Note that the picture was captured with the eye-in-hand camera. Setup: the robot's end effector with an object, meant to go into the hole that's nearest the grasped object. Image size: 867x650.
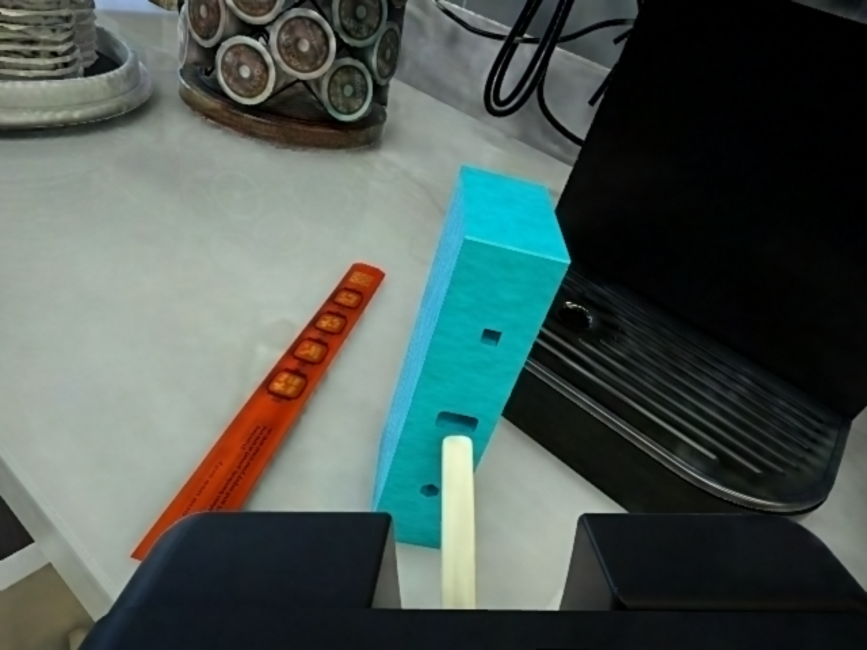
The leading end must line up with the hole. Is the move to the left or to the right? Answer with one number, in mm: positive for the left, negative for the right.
0.1
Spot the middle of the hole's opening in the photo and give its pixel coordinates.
(456, 422)
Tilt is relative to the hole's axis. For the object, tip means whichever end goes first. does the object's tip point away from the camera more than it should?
no
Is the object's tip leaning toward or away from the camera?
It's leaning toward the camera.
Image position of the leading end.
(457, 437)
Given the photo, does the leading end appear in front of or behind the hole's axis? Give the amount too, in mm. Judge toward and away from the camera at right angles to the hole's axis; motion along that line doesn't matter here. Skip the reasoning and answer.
in front, 0.3 mm
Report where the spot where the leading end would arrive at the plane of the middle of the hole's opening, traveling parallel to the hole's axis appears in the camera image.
(457, 421)
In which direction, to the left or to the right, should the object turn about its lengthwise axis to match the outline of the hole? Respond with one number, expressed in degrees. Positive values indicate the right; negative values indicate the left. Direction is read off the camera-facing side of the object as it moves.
14
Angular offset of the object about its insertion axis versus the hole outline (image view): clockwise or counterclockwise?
counterclockwise
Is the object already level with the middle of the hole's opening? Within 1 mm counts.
no
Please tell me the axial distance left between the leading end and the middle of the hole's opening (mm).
6.7 mm
